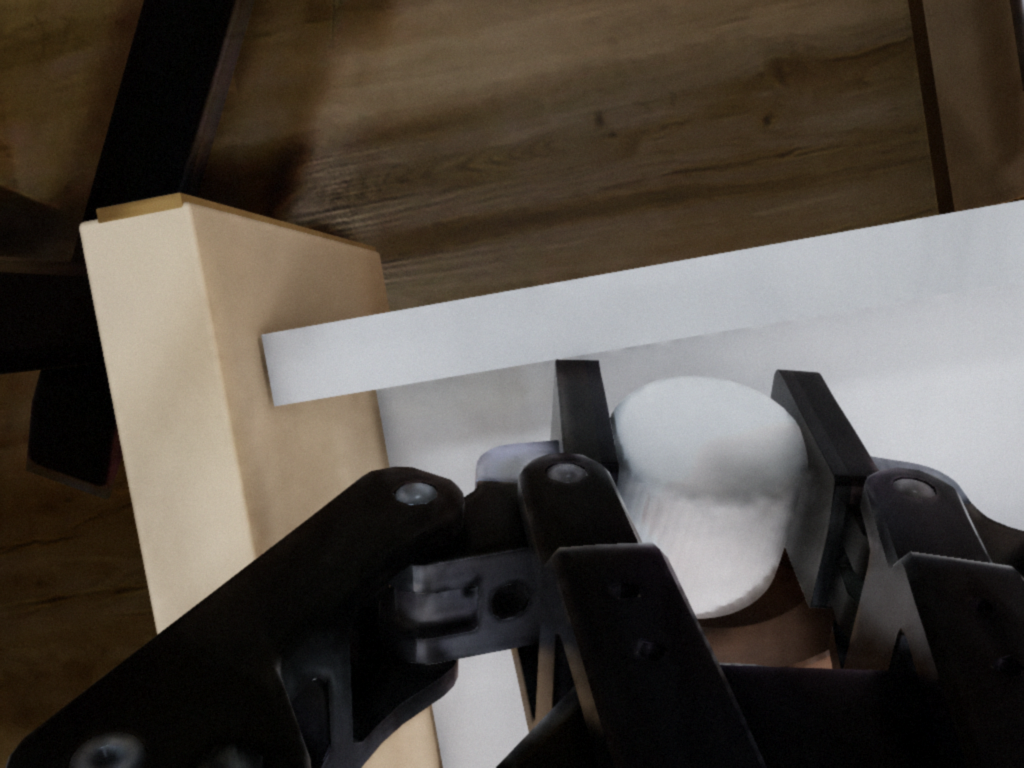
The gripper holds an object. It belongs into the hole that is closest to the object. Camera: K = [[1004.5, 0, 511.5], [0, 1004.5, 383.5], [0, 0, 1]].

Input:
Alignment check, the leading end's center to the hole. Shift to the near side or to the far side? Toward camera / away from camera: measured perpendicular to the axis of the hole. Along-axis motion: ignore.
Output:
Far side

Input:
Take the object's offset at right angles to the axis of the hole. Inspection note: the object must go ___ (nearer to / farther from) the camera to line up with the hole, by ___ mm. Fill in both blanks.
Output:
Farther from, 1.0 mm

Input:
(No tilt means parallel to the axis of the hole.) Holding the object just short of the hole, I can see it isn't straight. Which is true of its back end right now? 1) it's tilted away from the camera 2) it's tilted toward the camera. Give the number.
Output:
2

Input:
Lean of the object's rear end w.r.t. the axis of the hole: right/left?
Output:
Right

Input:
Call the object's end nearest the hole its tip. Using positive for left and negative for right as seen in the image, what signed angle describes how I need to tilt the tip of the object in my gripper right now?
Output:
-14.1°
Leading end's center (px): (681,542)
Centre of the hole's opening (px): (724,555)
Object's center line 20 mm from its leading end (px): (699,448)
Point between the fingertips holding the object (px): (678,421)
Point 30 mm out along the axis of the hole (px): (703,401)
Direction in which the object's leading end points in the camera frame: [-0.03, 0.80, 0.60]
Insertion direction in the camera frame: [0.21, 0.85, 0.48]
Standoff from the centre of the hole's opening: 4.5 mm
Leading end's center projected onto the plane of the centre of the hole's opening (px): (685,564)
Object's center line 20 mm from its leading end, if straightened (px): (665,440)
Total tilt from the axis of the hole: 15.6°
